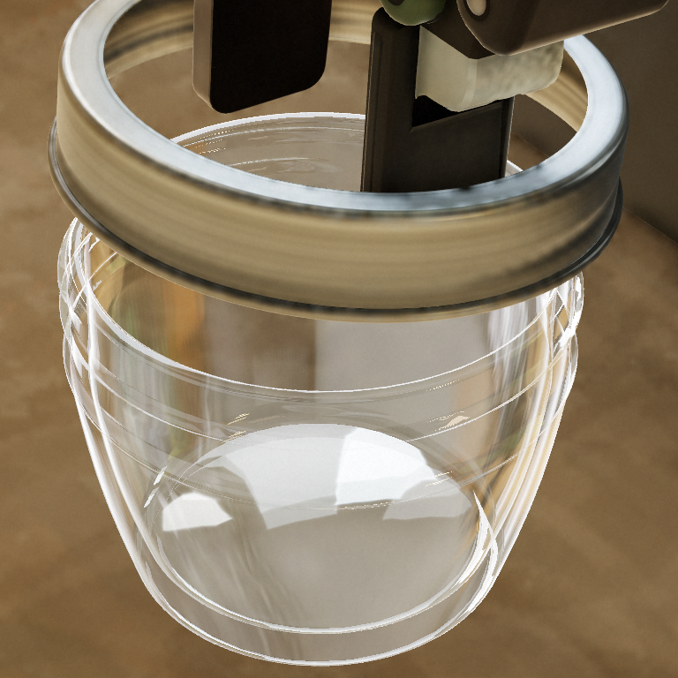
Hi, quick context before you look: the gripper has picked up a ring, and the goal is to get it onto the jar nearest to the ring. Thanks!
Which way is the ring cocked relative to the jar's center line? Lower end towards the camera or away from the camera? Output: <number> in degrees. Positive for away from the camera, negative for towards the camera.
-3
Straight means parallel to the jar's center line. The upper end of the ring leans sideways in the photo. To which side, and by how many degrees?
Right, 5°
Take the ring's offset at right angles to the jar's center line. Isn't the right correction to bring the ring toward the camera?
No
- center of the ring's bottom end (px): [336, 167]
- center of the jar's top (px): [321, 243]
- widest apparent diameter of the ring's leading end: 576 px
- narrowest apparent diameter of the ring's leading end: 285 px
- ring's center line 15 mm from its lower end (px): [345, 80]
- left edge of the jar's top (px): [64, 240]
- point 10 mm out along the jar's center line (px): [322, 191]
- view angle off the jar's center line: 56 deg
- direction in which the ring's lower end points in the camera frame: [-0.09, 0.83, 0.56]
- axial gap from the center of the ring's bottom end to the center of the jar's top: 2.14 cm
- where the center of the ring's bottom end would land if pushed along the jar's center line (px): [334, 281]
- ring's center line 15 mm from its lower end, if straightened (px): [337, 82]
